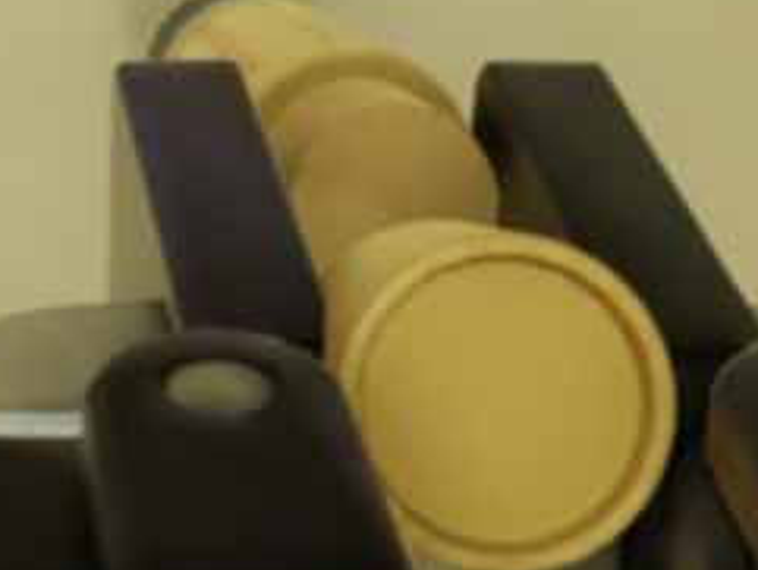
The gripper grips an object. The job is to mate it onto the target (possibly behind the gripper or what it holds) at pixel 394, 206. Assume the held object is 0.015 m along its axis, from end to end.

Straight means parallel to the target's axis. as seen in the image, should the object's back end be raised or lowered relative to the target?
it should be lowered.
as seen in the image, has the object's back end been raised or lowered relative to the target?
it's been raised.
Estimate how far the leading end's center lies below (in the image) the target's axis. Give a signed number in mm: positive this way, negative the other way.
5.8
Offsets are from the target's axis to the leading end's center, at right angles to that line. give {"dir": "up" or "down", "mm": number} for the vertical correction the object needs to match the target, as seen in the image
{"dir": "up", "mm": 5.8}
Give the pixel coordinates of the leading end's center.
(437, 373)
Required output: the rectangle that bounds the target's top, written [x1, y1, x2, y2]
[290, 103, 498, 309]
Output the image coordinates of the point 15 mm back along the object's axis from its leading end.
(506, 404)
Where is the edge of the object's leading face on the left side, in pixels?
(284, 373)
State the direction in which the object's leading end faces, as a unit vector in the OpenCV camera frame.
[-0.01, 0.05, 1.00]
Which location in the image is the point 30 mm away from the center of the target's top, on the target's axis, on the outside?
(518, 309)
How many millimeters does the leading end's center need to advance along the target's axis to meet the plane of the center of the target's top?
Hard to tell when looking along the axis: roughly 14 to 31 mm. A side view would help.
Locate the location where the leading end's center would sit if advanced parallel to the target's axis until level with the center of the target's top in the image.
(376, 309)
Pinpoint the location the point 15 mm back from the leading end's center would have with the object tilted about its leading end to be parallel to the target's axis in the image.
(505, 445)
